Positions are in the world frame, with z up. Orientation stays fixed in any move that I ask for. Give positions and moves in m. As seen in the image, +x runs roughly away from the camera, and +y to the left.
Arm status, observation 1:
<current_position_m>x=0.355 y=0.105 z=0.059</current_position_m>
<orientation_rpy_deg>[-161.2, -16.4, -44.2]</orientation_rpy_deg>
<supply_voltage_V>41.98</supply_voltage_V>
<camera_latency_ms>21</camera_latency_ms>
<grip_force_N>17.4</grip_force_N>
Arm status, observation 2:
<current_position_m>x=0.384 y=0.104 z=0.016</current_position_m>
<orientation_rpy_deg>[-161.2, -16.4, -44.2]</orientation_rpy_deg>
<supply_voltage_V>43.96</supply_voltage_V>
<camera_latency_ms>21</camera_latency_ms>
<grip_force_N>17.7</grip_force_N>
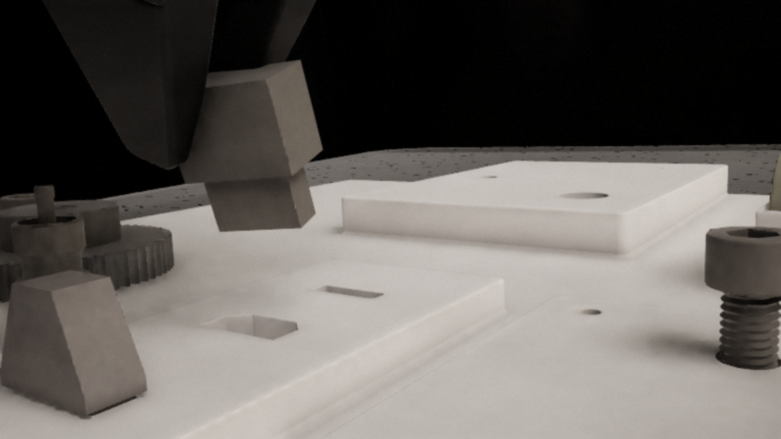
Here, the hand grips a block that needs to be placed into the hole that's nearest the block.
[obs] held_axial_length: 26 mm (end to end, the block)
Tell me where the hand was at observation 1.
x=0.355 y=0.105 z=0.059

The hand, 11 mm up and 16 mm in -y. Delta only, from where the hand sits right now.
x=0.000 y=-0.016 z=0.011

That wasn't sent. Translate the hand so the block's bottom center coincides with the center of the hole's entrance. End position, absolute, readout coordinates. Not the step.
x=0.388 y=0.108 z=-0.004

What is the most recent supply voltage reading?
43.96 V
